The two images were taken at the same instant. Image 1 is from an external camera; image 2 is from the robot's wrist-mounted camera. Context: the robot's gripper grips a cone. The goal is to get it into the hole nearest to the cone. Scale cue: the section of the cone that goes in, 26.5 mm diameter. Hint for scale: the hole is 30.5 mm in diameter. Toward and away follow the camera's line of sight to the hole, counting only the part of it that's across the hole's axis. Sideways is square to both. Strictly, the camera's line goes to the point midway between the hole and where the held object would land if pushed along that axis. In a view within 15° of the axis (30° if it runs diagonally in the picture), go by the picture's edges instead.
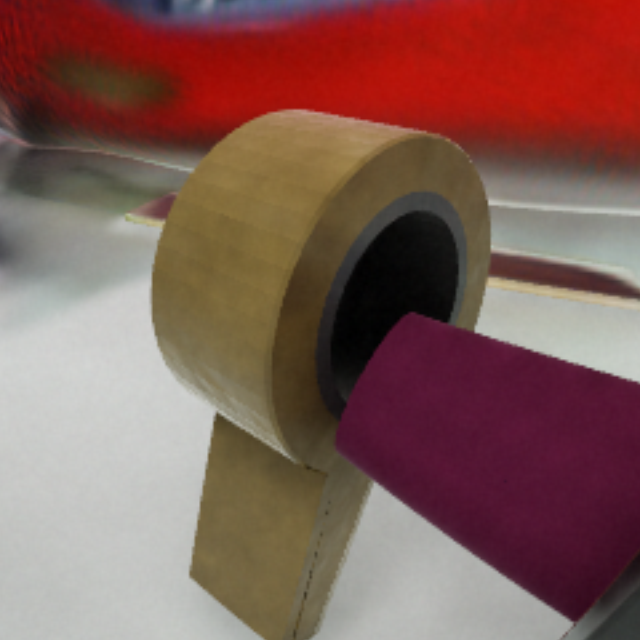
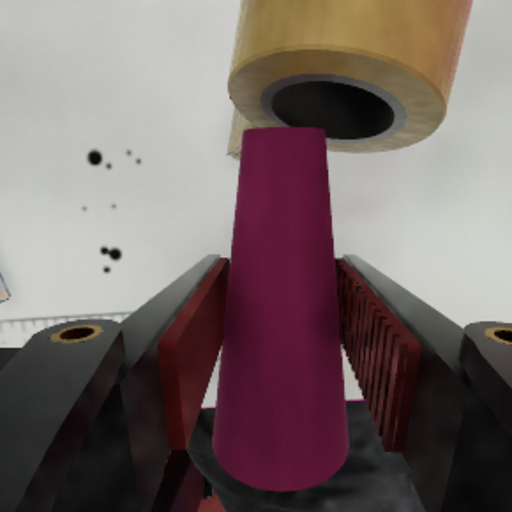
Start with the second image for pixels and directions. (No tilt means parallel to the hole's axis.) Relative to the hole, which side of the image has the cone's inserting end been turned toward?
Left
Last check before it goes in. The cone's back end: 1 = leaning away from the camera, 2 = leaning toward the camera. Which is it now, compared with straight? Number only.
1
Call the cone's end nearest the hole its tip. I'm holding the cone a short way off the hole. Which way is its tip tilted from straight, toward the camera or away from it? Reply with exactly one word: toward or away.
toward
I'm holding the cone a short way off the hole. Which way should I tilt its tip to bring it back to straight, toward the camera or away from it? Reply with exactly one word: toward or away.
away
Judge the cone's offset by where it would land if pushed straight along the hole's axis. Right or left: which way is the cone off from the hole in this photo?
It's off to the left.
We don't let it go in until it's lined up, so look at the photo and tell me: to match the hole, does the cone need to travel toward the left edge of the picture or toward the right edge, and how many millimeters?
Toward the right edge, 11 mm
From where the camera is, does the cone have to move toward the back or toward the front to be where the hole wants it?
front
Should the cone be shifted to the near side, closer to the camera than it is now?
Yes
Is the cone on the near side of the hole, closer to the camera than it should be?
No
